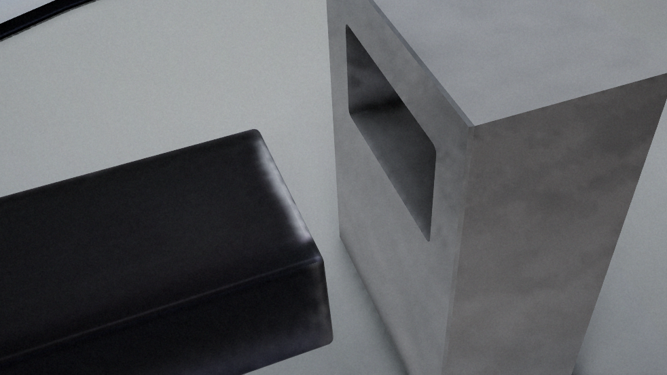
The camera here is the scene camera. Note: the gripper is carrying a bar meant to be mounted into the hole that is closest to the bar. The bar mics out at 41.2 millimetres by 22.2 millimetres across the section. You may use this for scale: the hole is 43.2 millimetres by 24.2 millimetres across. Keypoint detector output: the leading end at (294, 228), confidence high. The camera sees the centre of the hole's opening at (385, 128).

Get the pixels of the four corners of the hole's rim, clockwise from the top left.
(345, 21), (436, 148), (429, 244), (348, 113)

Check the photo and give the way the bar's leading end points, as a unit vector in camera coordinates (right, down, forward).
[0.93, -0.28, 0.23]

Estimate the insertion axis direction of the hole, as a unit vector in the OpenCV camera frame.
[0.94, -0.26, 0.23]

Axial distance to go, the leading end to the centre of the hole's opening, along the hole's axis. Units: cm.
2.28 cm

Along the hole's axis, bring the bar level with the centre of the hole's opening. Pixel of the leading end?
(404, 196)

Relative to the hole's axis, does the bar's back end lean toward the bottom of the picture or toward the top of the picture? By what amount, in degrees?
1° down

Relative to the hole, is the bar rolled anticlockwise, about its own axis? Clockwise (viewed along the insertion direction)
Yes

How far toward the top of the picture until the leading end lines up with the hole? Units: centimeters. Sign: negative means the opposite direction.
1.40

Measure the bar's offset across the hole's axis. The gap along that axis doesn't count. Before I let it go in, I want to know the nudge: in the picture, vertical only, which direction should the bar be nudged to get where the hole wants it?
Up
